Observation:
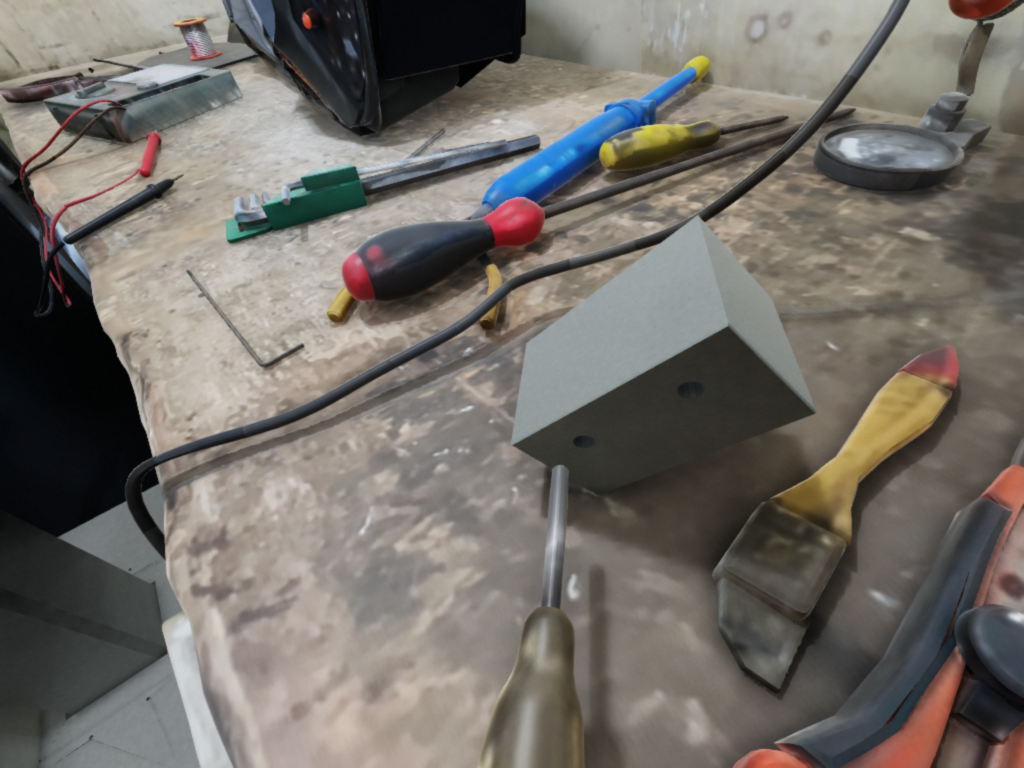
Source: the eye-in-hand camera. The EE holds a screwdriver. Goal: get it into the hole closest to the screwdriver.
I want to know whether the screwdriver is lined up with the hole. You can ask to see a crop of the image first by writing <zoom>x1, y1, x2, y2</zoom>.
<zoom>470, 400, 690, 620</zoom>
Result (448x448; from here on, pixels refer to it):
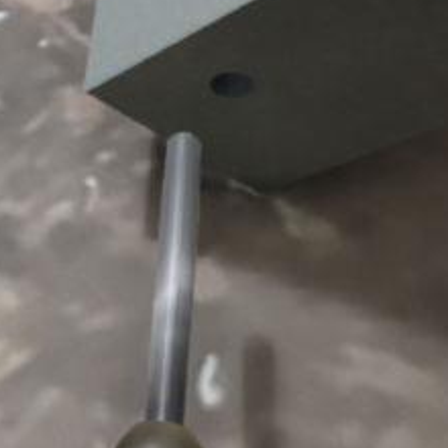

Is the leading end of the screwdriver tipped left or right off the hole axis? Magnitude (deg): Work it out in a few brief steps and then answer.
Leading end at x=184, y=138
30 mm back along its center line: x=171, y=361
If it were straight, that would be at x=169, y=368
The difference has a component of 2.0 px right
At about 8.97 px/mm, that's 2.0 / 8.97 = 0.2 mm
Its rear end leans asin(0.2 / 30) = 0° that way
Answer: 0°

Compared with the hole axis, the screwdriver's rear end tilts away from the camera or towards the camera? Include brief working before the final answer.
If it were straight, the screwdriver would be seen about 59° from end-on
It's seen about 55° from end-on
Its rear end leans 59 - 55 = 4° towards the camera, so its leading end points away from the camera
Answer: towards

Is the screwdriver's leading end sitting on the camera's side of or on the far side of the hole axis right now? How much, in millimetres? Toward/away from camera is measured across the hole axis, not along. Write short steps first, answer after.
Leading end at x=184, y=138, hole at x=232, y=85
Gap along the axis ≈ 11.4 mm
Pushed straight in, it lands at x=188, y=69
Its miss has a component of 13.5 px towards the camera
Scale that way ≈ 4.02 px/mm
Offset = 13.5 / 4.02 = 3.4 mm
Answer: 3.4 mm to the camera's side

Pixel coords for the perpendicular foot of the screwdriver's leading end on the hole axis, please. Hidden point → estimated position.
x=230, y=154
